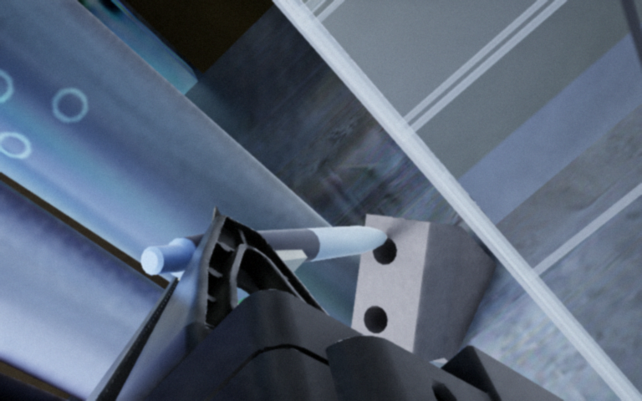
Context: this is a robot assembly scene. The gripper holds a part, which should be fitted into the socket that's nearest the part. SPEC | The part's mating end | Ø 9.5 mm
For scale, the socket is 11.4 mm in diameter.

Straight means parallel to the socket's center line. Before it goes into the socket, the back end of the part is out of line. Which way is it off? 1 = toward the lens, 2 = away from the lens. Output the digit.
1

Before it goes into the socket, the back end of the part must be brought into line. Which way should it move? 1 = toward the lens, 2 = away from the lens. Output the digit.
2
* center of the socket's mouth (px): (384, 251)
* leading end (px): (384, 237)
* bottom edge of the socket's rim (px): (383, 264)
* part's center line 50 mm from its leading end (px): (334, 241)
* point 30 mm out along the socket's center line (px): (345, 249)
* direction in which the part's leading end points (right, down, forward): [0.43, 0.02, 0.90]
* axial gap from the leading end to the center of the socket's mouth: 1.0 mm
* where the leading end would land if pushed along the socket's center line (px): (385, 237)
